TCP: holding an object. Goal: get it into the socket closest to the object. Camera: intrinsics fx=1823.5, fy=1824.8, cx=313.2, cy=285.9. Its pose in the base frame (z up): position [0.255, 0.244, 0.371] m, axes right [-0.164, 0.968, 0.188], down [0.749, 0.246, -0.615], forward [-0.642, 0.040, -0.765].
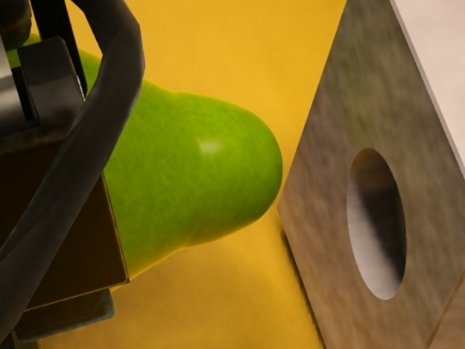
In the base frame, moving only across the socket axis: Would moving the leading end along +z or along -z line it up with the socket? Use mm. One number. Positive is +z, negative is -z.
3.7
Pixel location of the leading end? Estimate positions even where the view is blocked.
(275, 165)
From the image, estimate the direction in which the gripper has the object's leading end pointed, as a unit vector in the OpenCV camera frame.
[0.91, -0.08, 0.41]
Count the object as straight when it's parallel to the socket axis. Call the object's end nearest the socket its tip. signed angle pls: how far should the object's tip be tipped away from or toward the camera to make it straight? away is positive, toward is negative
-4°
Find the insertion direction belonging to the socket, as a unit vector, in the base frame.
[-0.47, 0.88, 0.00]
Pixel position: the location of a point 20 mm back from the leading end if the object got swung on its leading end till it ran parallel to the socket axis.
(195, 174)
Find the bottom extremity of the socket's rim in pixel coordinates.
(385, 299)
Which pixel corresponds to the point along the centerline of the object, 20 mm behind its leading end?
(197, 169)
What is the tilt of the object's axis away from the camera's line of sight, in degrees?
67
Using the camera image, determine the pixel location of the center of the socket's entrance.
(375, 223)
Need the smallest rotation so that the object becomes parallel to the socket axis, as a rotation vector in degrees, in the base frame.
[5, 3, 0]
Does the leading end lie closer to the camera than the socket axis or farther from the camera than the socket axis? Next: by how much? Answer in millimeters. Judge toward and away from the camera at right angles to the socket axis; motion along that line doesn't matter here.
18.2 mm farther
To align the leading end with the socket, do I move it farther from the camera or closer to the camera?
Closer
